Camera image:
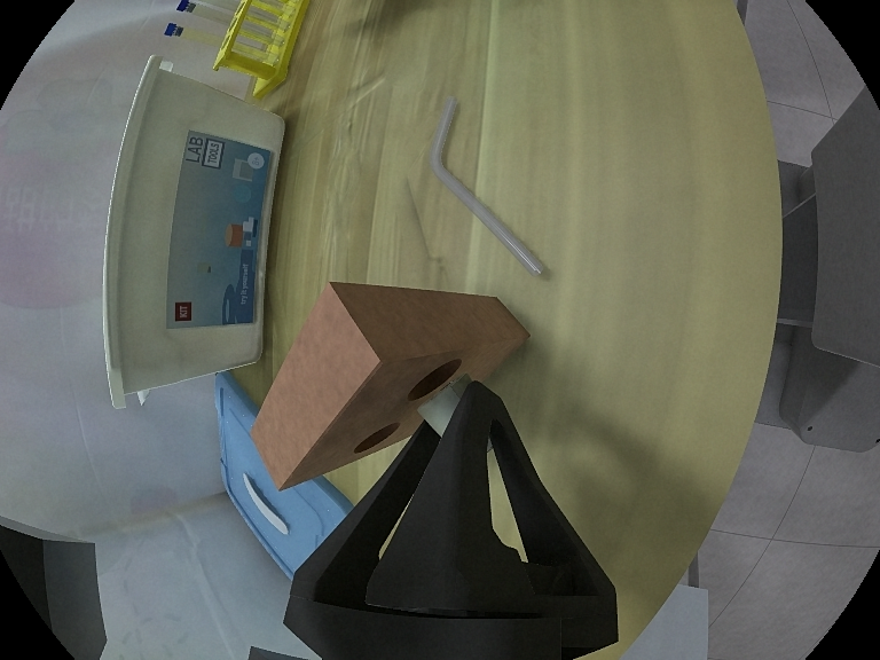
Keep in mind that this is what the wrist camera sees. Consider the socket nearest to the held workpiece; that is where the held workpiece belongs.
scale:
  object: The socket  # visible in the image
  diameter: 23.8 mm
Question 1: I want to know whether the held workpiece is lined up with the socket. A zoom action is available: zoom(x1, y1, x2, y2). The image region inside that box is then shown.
zoom(360, 320, 480, 440)
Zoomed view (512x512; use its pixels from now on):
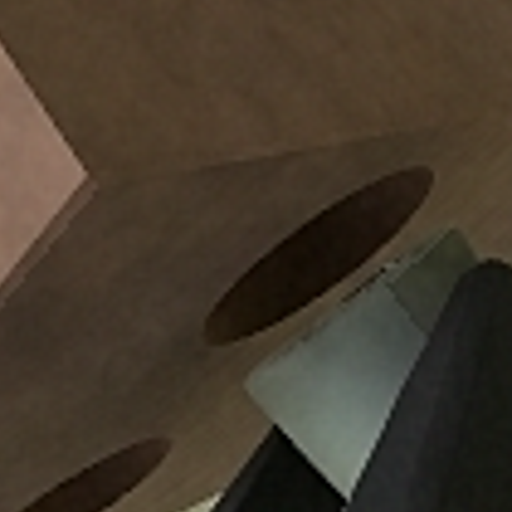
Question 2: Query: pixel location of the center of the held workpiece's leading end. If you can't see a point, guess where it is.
(345, 300)
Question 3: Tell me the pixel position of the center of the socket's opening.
(320, 258)
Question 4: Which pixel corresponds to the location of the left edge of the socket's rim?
(205, 343)
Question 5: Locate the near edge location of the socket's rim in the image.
(297, 228)
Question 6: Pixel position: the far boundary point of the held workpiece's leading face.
(342, 296)
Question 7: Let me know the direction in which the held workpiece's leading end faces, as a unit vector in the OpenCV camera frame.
[-0.61, -0.78, 0.10]
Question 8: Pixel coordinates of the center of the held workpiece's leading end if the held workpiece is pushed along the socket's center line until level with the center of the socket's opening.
(312, 256)
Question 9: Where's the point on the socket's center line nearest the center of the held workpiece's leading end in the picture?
(352, 301)
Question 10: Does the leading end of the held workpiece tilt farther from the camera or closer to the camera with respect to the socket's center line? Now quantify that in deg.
Closer, 14°
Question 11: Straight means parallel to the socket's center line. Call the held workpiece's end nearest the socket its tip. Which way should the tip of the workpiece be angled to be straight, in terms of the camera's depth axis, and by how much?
Away from the camera, 14°
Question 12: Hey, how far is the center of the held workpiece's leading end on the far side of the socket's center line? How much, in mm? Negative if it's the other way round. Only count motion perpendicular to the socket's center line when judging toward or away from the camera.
-2
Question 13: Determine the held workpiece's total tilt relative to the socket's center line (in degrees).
14°
